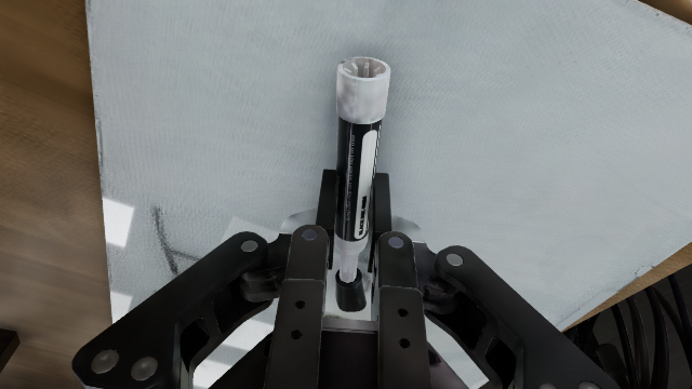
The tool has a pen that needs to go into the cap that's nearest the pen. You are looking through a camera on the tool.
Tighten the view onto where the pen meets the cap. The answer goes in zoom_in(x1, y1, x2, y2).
zoom_in(310, 220, 420, 330)
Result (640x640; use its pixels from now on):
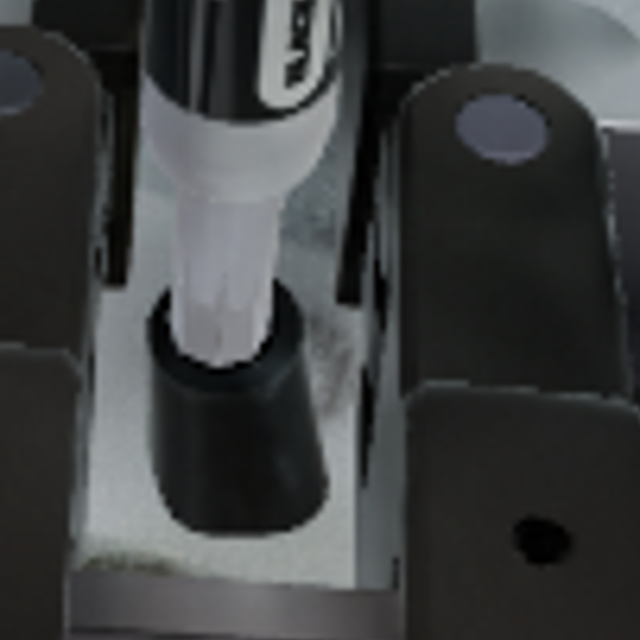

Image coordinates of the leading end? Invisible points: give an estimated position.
x=218, y=326

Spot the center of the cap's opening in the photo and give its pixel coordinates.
x=224, y=327

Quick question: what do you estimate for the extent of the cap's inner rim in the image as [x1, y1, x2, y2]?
[173, 285, 276, 370]

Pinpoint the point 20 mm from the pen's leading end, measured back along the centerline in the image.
x=229, y=189

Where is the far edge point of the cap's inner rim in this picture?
x=221, y=285

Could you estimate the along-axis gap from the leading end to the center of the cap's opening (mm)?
10

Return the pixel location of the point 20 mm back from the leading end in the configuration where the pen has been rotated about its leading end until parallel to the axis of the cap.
x=205, y=187

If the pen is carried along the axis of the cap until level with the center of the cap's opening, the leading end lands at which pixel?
x=224, y=389

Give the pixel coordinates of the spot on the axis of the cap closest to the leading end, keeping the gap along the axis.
x=219, y=263

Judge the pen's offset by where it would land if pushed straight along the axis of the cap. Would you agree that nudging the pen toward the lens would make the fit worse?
Yes

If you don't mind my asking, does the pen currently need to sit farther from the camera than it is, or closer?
farther
